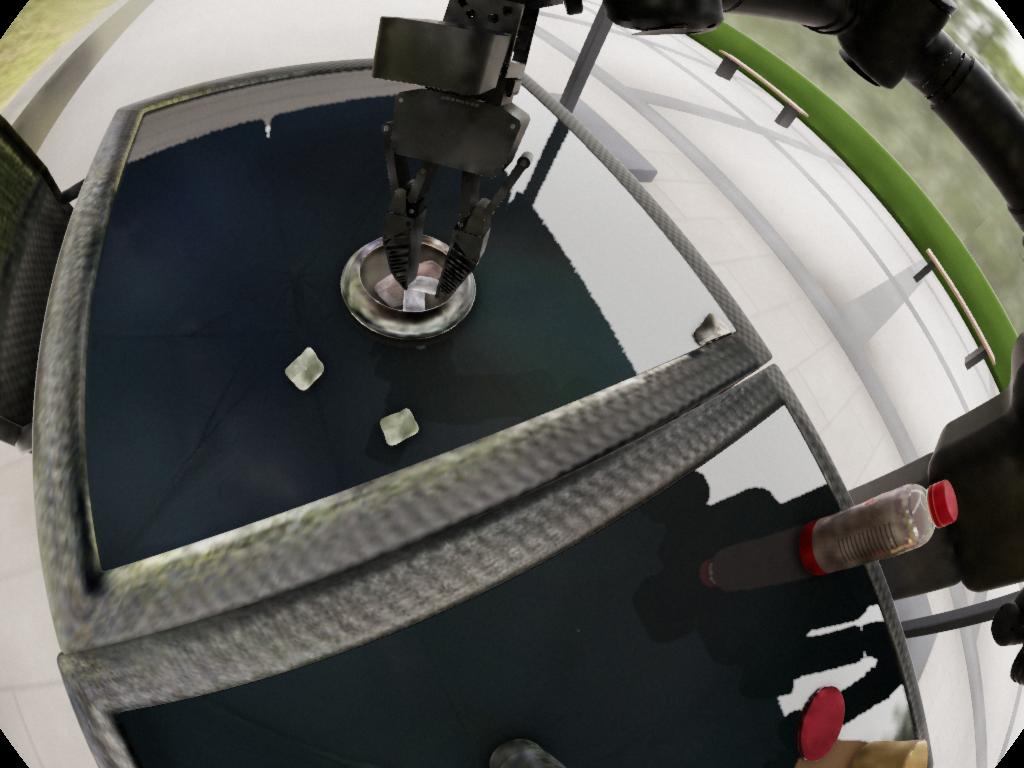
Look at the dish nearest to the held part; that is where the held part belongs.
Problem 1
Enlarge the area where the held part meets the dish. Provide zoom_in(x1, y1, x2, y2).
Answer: zoom_in(300, 180, 540, 420)
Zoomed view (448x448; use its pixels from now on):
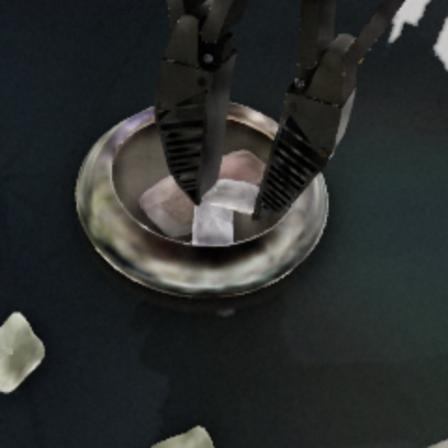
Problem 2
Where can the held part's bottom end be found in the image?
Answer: (235, 198)
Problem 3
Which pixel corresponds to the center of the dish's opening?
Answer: (206, 169)
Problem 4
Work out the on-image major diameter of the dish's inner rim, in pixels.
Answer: 191
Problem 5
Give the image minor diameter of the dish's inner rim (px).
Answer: 140
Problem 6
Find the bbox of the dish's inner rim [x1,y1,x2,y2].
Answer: [109, 104, 300, 245]
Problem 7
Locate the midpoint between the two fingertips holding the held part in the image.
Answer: (234, 198)
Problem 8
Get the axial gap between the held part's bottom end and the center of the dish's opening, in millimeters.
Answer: 10.9
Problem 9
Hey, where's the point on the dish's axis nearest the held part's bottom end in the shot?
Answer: (208, 152)
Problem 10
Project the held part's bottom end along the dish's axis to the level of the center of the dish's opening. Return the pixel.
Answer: (232, 214)
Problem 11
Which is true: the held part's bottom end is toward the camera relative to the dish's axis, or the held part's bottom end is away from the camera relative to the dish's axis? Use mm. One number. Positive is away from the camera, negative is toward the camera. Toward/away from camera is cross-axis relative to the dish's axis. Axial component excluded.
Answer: -25.0
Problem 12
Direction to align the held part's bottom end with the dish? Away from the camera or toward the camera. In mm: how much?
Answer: 25.0 mm away
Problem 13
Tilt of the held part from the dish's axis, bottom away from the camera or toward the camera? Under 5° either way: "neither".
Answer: toward
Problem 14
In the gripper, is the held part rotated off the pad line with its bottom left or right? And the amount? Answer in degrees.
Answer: Hard to tell from this view: somewhere between 32° left and 13° right. I'd look again from closer, or from another side.
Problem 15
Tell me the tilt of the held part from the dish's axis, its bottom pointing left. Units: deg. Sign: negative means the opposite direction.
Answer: 3
